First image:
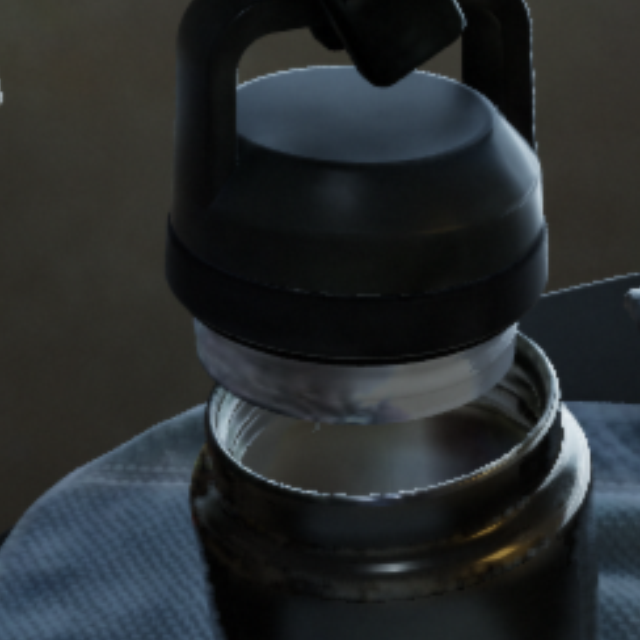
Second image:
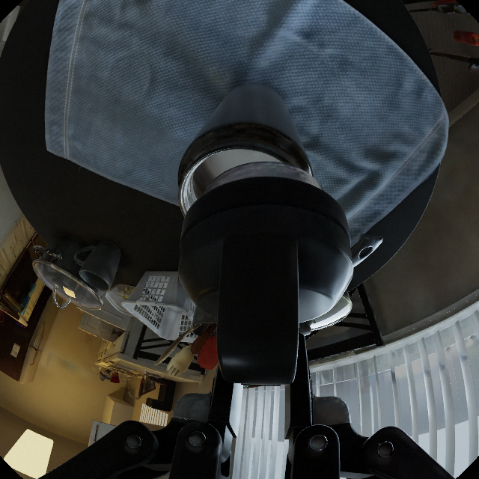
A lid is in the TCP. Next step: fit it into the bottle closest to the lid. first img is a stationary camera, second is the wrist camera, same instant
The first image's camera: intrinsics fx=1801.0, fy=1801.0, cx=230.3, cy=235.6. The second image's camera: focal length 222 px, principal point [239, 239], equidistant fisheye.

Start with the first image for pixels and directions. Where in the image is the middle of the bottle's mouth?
[379, 393]
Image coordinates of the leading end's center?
[354, 341]
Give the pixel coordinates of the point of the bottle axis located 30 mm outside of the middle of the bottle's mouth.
[364, 267]
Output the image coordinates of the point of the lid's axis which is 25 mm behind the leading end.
[355, 235]
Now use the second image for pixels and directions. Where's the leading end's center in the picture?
[264, 214]
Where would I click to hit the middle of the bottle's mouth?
[242, 207]
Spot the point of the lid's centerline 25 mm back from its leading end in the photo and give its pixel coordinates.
[265, 253]
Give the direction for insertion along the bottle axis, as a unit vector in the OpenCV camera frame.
[0.08, -0.73, 0.68]
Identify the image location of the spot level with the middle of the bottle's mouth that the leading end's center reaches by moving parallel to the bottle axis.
[264, 207]
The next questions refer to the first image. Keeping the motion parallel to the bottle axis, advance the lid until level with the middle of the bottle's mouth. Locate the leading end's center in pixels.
[357, 365]
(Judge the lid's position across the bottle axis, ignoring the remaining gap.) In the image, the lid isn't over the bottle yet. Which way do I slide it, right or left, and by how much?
Right, 3.9 mm
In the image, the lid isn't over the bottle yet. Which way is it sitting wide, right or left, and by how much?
Left, 3.9 mm
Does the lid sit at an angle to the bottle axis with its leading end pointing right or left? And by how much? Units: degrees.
7° left
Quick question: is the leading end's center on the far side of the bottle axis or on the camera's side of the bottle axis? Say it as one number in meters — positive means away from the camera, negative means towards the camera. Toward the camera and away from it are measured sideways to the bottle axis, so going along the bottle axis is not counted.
0.0117
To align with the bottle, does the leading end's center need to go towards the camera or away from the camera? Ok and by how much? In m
0.0117 m towards
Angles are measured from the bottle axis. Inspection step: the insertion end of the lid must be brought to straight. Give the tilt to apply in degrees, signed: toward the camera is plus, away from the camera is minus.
-2°
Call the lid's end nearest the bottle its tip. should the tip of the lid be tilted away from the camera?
yes
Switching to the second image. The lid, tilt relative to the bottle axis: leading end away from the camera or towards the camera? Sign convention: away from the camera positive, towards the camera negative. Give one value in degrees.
-7
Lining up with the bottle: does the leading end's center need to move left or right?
left
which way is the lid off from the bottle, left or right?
right
